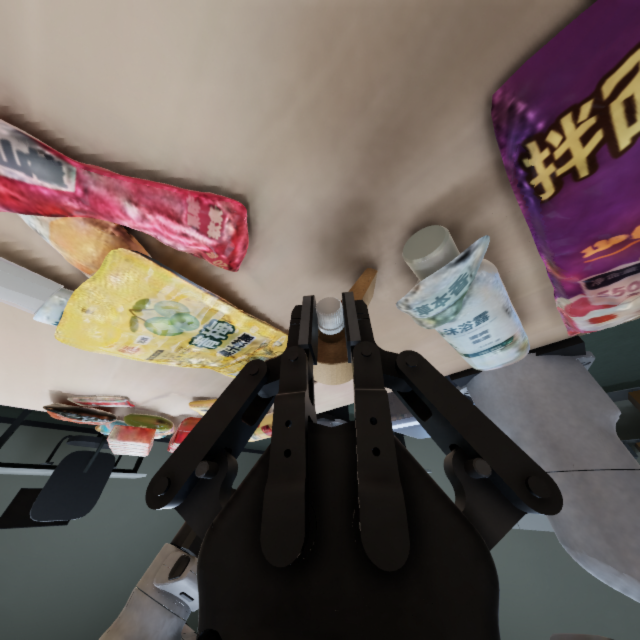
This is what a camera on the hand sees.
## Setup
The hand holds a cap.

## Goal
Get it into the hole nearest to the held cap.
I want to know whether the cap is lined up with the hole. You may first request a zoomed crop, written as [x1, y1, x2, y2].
[280, 290, 380, 390]
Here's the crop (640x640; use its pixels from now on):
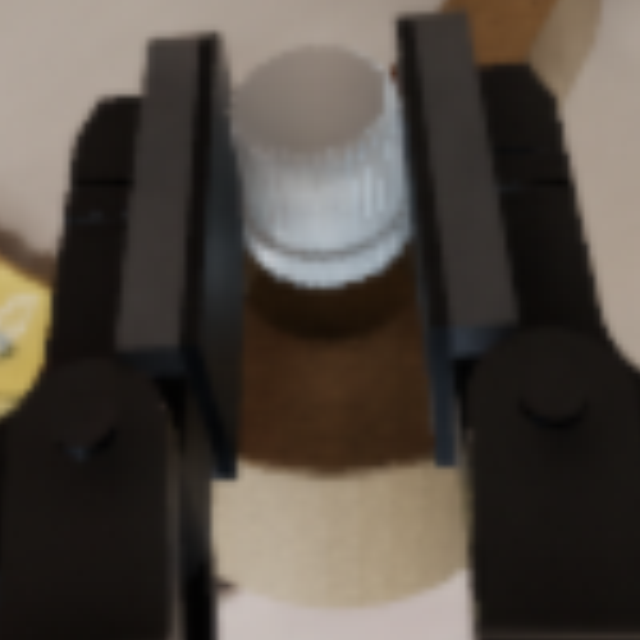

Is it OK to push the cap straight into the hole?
No. Tilt the cap's tail end 4 degrees right, pivoting on its leading end. Move the cap 6.3 mm farther from the camera. Then guide it straight in.
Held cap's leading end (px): [329, 220]
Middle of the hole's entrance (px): [329, 260]
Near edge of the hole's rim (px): [331, 341]
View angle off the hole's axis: 37 degrees
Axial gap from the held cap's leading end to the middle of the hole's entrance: 15.3 mm
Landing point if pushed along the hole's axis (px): [331, 305]
